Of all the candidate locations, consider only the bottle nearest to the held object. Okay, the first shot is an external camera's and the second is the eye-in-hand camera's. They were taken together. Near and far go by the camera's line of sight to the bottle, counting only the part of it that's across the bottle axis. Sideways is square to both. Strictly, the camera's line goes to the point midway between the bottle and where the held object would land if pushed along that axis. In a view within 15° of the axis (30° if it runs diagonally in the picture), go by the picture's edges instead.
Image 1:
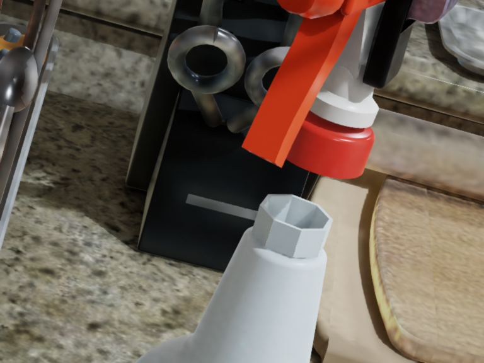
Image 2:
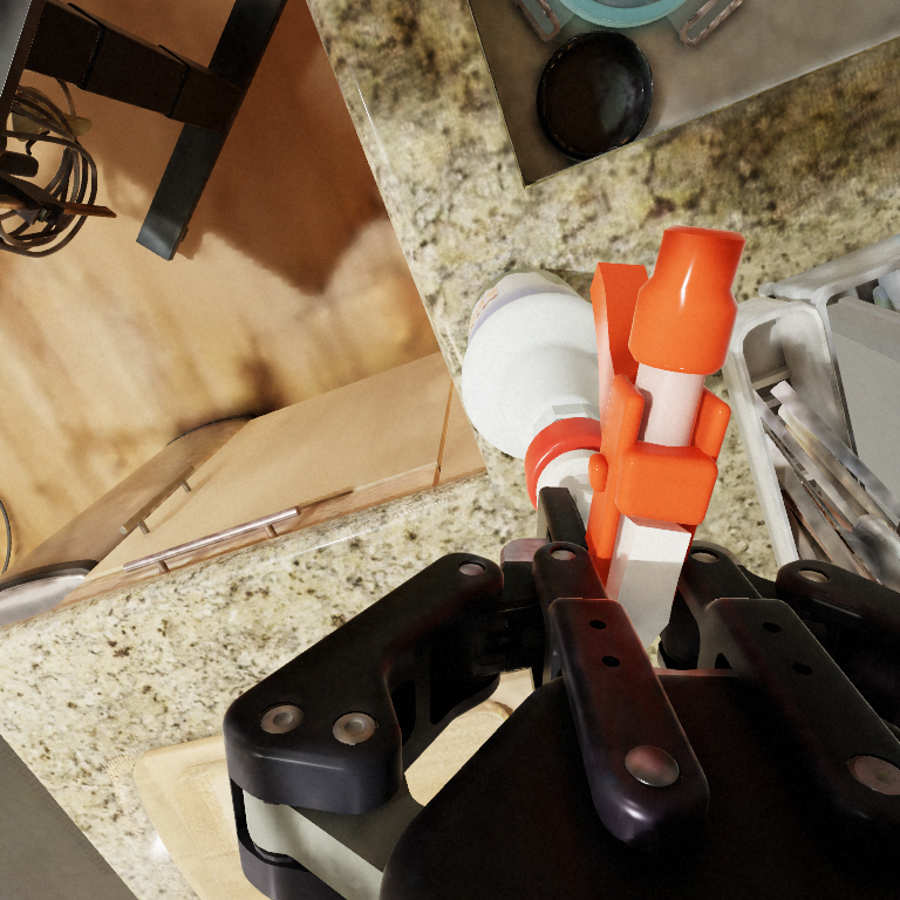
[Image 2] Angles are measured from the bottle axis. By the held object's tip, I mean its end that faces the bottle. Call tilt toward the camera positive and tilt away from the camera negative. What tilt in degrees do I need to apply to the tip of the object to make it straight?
-2°
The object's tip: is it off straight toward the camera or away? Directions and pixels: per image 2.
Toward, by 2°.
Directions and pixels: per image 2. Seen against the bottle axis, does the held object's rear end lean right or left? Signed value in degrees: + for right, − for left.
-1
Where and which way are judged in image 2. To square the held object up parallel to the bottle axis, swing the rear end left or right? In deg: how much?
right, 1°
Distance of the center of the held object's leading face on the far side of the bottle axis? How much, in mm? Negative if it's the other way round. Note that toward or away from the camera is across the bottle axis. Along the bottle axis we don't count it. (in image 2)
-4.6
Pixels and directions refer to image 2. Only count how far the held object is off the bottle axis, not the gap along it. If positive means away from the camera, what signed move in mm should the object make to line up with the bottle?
+4.6 mm
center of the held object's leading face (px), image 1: [318, 156]
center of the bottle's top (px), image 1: [296, 212]
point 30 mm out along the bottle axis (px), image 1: [320, 139]
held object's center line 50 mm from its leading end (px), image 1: [364, 25]
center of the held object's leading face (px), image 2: [575, 464]
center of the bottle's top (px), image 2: [570, 447]
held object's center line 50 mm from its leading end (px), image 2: [601, 550]
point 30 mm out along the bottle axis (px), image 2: [583, 482]
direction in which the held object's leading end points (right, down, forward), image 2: [0.05, -0.41, 0.91]
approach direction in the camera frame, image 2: [0.04, -0.37, 0.93]
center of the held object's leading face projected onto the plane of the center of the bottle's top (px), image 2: [565, 436]
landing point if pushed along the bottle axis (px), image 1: [298, 218]
